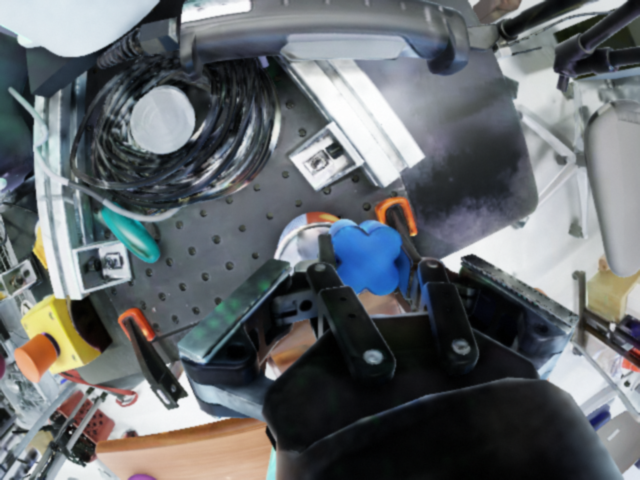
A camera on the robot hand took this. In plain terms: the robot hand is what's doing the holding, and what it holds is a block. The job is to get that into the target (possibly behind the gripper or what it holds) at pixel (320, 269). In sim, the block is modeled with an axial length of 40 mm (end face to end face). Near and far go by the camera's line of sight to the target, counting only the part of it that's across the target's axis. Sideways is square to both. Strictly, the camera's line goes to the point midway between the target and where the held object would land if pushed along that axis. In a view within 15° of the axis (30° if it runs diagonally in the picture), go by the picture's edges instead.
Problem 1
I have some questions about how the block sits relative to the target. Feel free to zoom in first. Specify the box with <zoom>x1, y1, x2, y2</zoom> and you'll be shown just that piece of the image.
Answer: <zoom>230, 100, 480, 350</zoom>
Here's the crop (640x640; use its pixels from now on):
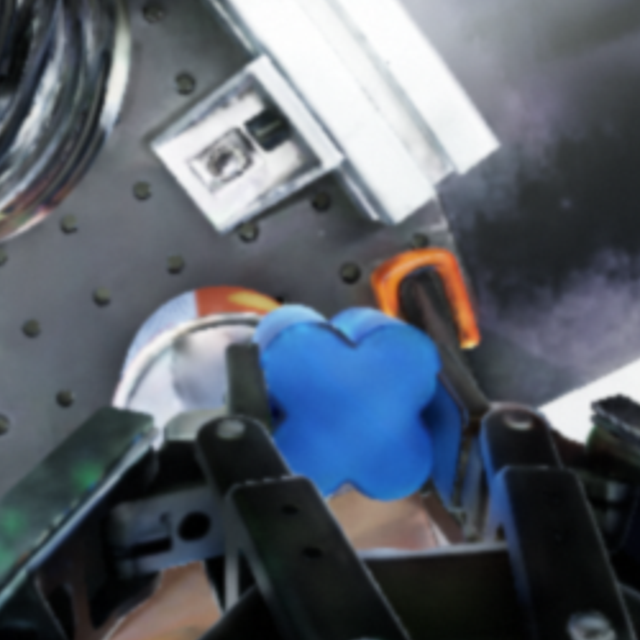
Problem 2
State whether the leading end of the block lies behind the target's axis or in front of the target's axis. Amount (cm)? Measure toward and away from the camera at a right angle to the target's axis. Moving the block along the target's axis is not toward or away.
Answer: in front, 0.55 cm
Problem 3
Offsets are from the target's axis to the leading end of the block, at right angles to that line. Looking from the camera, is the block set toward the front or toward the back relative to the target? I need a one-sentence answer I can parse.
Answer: It is set toward the front.
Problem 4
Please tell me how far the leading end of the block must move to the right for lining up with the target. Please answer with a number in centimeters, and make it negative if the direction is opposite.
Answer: -2.72
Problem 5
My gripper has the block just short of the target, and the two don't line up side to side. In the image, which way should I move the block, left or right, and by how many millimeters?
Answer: Left, 27.2 mm
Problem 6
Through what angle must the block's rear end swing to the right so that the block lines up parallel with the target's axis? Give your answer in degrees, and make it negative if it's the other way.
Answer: 1.3
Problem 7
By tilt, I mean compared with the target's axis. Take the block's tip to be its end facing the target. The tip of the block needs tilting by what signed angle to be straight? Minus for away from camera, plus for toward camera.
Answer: +5.4°
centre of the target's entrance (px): (232, 435)
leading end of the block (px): (325, 379)
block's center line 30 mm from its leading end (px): (343, 404)
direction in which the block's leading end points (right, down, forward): [-0.01, -0.15, 0.99]
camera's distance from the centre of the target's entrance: 20.5 cm
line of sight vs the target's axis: 18.9°
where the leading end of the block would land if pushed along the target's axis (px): (319, 372)
